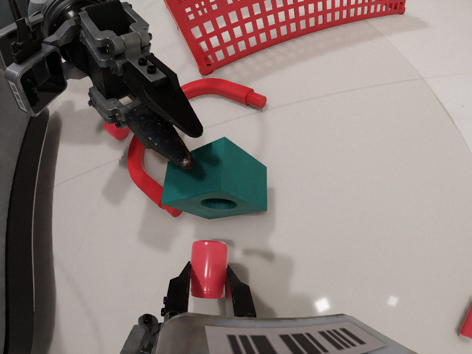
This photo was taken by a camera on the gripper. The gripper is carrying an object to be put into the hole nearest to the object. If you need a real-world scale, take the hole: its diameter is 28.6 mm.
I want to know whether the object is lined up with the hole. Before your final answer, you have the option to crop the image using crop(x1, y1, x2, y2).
crop(130, 160, 280, 310)
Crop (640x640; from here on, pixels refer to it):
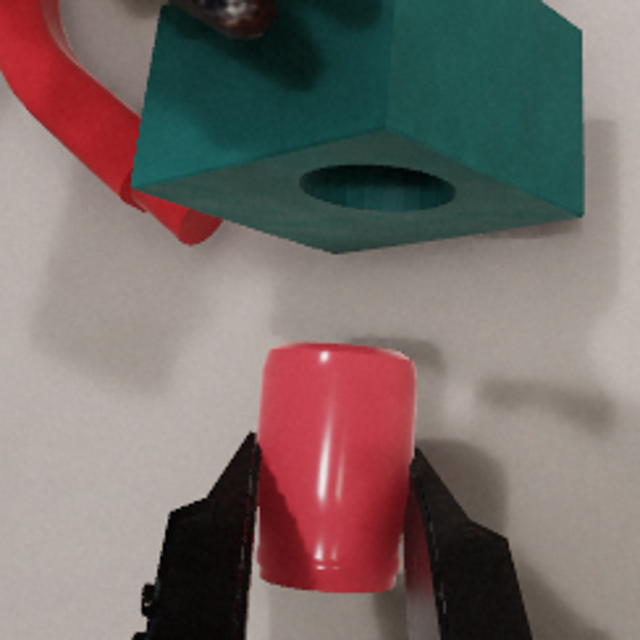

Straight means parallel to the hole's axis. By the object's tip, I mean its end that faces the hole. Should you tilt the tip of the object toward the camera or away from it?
away

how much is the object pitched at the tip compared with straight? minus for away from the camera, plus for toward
+3°

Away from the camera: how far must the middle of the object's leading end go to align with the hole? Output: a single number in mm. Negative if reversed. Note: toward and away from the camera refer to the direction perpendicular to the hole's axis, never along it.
-5.4

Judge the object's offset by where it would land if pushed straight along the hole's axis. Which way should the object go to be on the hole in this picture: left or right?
right
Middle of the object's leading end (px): [341, 348]
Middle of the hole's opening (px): [377, 189]
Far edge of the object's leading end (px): [342, 354]
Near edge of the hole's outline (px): [380, 165]
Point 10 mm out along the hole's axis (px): [373, 243]
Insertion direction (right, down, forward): [0.04, -0.91, 0.40]
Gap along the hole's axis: 28.5 mm
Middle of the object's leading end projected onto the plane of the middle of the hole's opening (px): [352, 196]
